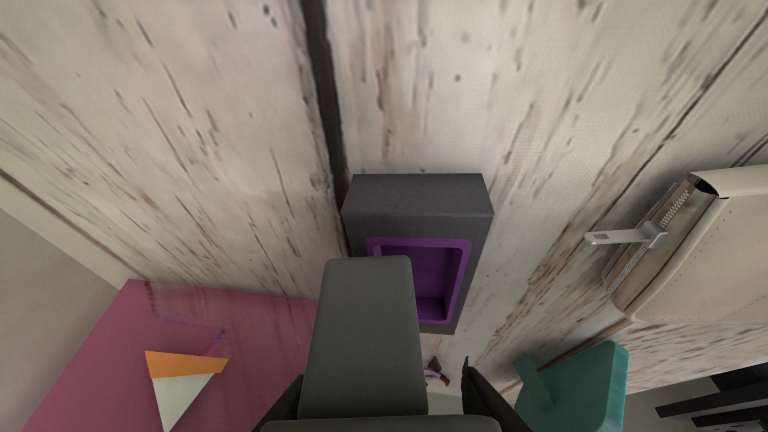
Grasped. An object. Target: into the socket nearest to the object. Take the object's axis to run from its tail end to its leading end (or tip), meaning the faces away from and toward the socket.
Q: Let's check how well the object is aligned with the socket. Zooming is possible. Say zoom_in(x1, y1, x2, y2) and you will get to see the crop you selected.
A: zoom_in(140, 62, 510, 432)
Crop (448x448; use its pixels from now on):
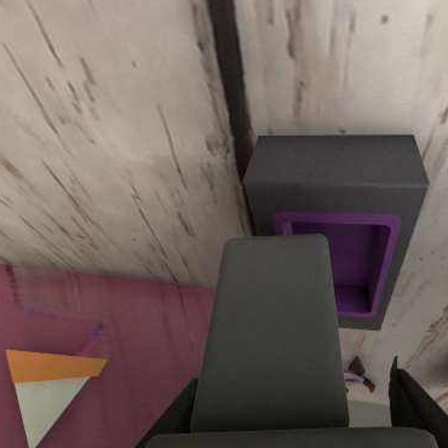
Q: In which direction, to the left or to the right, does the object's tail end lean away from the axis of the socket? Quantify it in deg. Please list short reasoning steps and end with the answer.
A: Leading end at (283, 281)
30 mm back along its center line: (282, 363)
If it were straight, that would be at (271, 362)
The difference has a component of 11.2 px to the right
At about 2.89 px/mm, that's 11.2 / 2.89 = 3.9 mm
Its tail end leans asin(3.9 / 30) = 7° that way, so its leading end points to the left
Answer: Right, 7°
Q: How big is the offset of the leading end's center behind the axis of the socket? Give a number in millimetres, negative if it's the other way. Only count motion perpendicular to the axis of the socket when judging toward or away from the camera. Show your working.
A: Leading end at (283, 281), socket at (333, 276)
Gap along the axis ≈ 6.7 mm
Pushed straight in, it lands at (285, 267)
Its miss has a component of 3.6 px toward the viewer
Scale that way ≈ 1.16 px/mm
Offset = 3.6 / 1.16 = 3.1 mm
Answer: -3.1
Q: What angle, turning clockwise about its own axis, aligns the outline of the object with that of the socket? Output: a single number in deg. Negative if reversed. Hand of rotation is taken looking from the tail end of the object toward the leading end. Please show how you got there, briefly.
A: Across its leading end, its midline runs from (242, 283) to (323, 280)
Matched to the socket, that would run from (243, 284) to (323, 279)
So it's rolled about 2° clockwise
Answer: -2
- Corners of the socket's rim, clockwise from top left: (280, 221), (392, 225), (370, 313), (296, 308)
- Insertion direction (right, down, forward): [0.11, -0.70, 0.71]
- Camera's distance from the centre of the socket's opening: 13.3 cm
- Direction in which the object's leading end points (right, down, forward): [-0.02, -0.70, 0.71]
